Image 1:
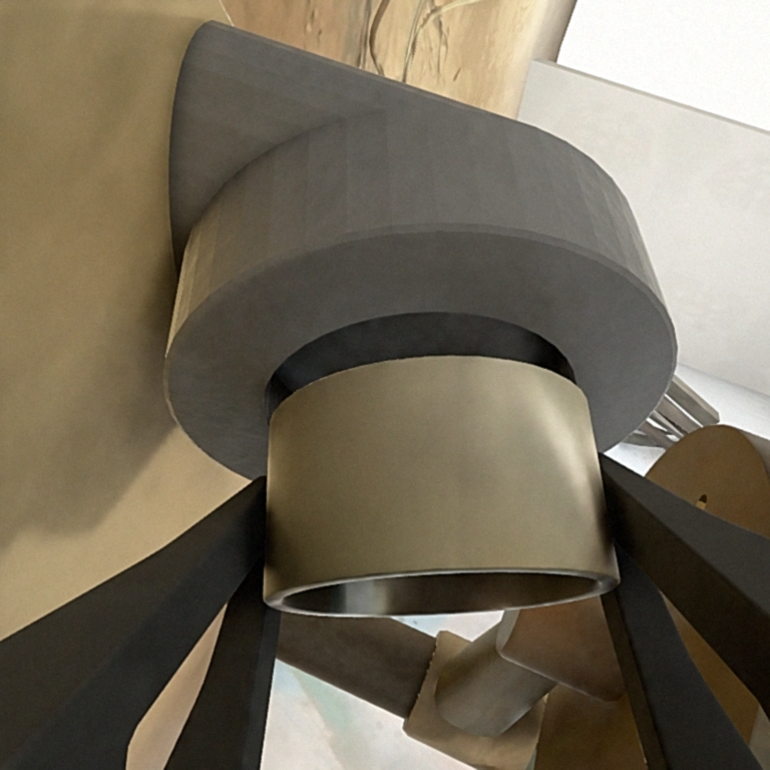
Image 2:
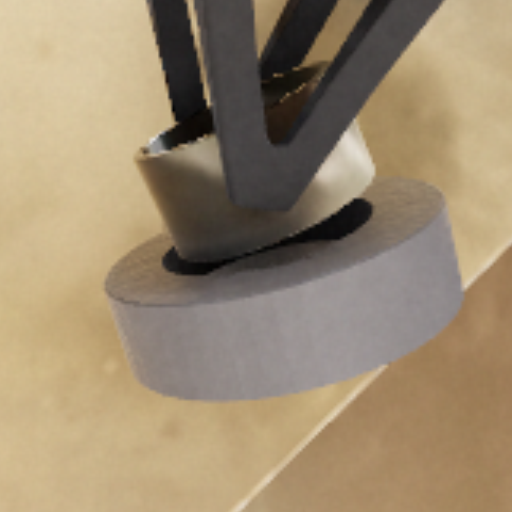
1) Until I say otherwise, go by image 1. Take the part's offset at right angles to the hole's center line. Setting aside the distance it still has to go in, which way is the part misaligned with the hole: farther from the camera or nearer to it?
Nearer
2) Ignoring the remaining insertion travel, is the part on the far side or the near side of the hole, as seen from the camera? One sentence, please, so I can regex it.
It is on the near side.
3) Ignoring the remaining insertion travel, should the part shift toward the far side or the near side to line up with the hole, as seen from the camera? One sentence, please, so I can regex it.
It should shift toward the far side.
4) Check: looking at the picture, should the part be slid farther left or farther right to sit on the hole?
Farther left
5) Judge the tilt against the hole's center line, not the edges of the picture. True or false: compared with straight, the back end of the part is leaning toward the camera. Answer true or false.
false
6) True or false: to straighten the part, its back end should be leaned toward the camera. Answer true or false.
true
